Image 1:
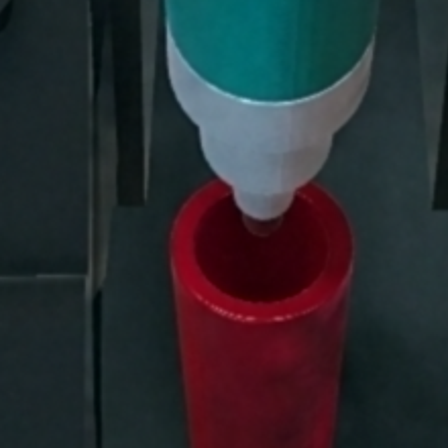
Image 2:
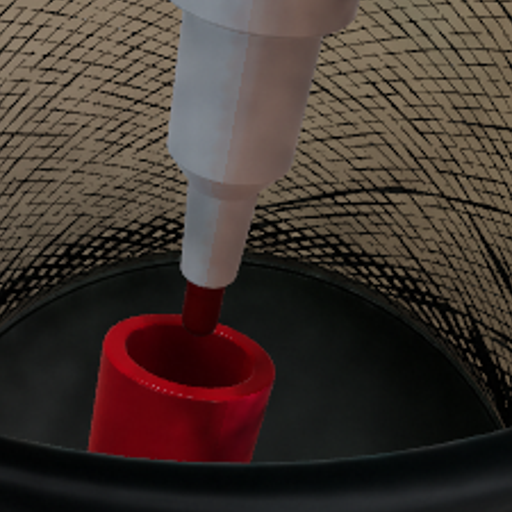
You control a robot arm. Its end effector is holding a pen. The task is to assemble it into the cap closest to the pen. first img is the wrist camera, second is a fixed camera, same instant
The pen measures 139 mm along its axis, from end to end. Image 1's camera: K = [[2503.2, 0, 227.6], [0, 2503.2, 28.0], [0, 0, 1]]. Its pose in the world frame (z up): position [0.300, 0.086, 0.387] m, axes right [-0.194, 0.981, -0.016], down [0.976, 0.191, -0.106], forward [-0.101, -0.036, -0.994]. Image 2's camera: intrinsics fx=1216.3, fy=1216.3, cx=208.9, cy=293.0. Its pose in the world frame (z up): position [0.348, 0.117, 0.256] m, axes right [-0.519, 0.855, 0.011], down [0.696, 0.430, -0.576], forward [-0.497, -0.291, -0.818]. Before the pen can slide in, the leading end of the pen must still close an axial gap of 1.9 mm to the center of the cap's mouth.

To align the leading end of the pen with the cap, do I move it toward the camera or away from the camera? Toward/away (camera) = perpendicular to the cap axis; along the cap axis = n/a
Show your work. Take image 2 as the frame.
Image 2: leading end at [197, 331], cap at [190, 353]
Image 1: leading end at [262, 222], cap at [262, 242]
Let g be the gap along the axis, d the offset away from image 2's camera, and s the offset to the right in image 2
s ≈ 0.2 mm
In image 2 it looks 2.1 mm out along the axis: 0.89 g + 0.46 d = 2.1
In image 1 it looks 1.9 mm out along the axis: 0.54 g + 0.82 d + 0.18 s = 1.9
Solving: g = 1.8 mm, d = 1.1 mm
=> Toward

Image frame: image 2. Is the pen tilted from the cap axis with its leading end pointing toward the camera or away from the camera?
Away

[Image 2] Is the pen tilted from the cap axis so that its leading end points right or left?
Right
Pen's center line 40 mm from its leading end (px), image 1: [270, 29]
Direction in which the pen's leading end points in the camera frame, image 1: [0.00, 0.44, 0.90]
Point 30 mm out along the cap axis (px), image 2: [257, 47]
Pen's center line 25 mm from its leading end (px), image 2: [239, 99]
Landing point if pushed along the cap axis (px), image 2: [193, 348]
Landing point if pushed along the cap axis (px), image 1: [262, 233]

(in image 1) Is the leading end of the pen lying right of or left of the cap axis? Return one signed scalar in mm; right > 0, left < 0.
0.0

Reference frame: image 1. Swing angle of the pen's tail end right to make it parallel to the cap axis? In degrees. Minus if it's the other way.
-1
